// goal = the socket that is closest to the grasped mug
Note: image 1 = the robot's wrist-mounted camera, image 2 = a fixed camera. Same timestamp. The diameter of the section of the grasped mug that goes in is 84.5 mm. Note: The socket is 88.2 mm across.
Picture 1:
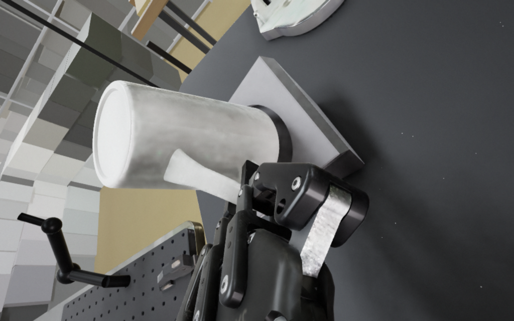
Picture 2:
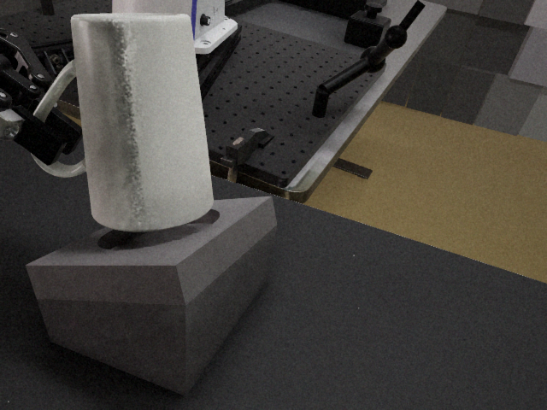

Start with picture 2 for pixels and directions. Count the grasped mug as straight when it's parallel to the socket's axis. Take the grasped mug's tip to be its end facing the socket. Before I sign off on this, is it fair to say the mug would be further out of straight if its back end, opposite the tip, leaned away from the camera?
No

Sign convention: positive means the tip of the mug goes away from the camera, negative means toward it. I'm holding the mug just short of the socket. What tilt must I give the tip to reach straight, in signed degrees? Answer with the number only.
-13

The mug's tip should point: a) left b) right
b
